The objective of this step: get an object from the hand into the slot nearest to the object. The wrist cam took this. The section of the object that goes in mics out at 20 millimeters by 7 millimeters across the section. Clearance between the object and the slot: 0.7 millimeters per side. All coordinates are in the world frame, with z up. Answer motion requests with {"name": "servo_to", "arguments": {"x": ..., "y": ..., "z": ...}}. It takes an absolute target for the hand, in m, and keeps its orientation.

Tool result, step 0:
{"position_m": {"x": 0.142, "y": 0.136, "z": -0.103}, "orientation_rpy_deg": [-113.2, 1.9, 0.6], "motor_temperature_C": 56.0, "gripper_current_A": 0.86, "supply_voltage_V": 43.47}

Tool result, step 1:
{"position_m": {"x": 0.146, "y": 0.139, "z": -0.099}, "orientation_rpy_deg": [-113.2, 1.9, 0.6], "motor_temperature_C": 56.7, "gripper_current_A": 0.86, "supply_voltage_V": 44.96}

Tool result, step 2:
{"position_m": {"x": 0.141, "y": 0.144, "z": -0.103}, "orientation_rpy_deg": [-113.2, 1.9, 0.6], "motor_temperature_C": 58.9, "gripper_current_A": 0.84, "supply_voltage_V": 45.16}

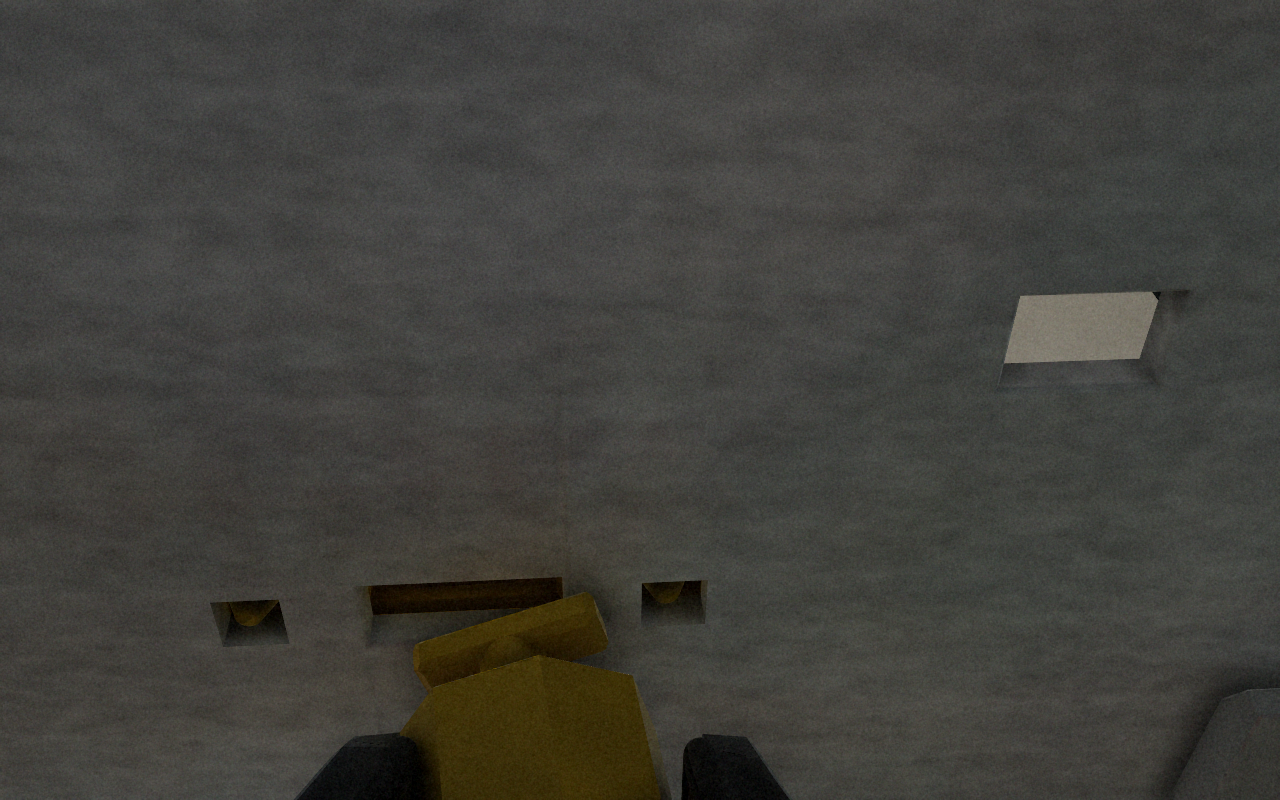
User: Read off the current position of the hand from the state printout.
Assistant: {"x": 0.141, "y": 0.144, "z": -0.103}
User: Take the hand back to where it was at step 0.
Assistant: {"name": "servo_to", "arguments": {"x": 0.142, "y": 0.136, "z": -0.103}}
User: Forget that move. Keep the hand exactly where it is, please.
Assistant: {"name": "servo_to", "arguments": {"x": 0.141, "y": 0.144, "z": -0.103}}
